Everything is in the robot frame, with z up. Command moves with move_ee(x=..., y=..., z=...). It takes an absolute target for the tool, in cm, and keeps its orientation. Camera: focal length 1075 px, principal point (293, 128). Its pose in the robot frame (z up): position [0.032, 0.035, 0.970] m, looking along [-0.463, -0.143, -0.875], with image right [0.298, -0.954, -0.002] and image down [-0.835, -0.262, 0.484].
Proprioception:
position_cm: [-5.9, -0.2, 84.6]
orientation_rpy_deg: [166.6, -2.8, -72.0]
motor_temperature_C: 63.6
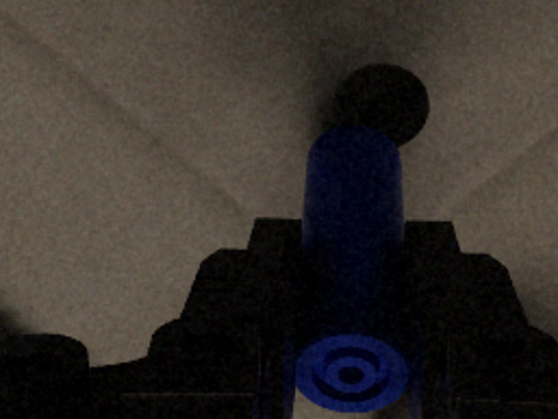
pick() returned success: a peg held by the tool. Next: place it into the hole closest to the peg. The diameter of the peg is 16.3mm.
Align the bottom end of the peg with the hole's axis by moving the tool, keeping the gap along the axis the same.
move_ee(x=-5.0, y=-0.4, z=84.6)

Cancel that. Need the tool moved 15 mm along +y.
move_ee(x=-5.9, y=1.3, z=84.6)
